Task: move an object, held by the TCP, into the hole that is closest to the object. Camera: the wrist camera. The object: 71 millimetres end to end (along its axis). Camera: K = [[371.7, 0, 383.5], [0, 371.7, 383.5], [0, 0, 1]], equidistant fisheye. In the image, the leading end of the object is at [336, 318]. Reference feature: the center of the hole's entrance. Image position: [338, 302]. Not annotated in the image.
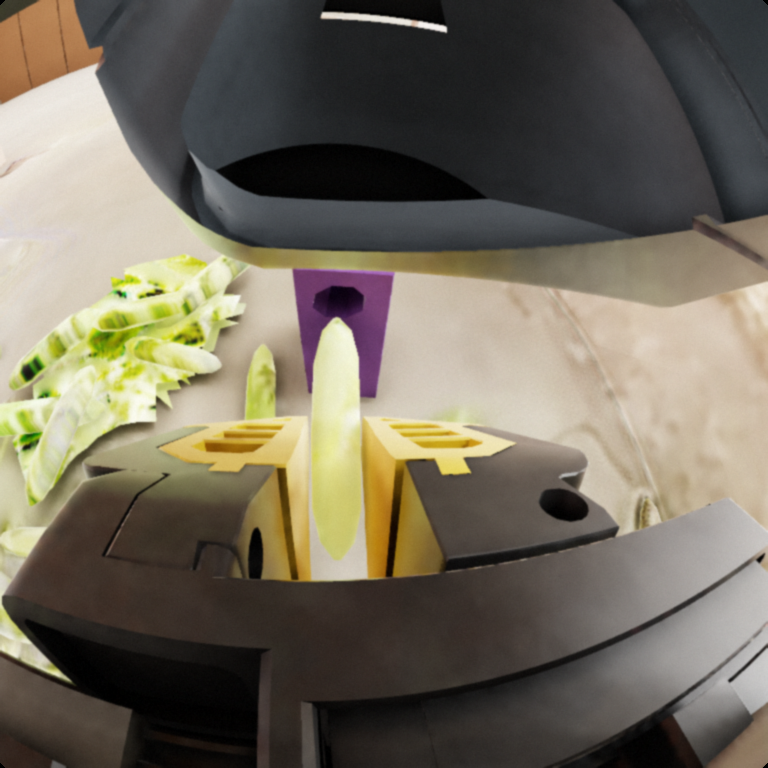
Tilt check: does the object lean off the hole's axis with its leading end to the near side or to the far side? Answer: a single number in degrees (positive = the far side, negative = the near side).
-14
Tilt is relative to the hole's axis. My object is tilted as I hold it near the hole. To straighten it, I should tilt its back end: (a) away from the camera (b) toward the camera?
b
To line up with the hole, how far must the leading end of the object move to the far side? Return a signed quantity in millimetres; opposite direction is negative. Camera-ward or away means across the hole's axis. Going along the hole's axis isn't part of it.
0.0
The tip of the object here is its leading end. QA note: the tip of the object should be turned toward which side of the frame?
Right
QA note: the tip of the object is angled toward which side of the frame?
Left
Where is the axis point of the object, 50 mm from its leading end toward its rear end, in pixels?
[335, 484]
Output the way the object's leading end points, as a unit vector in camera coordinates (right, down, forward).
[-0.03, -0.95, 0.30]
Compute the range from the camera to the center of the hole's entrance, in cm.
12.1 cm
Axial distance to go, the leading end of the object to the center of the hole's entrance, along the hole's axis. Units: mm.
7.1 mm
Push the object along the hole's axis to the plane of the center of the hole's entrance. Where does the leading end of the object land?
[338, 302]
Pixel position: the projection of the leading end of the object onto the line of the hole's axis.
[336, 318]
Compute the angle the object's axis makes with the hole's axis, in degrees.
15 degrees
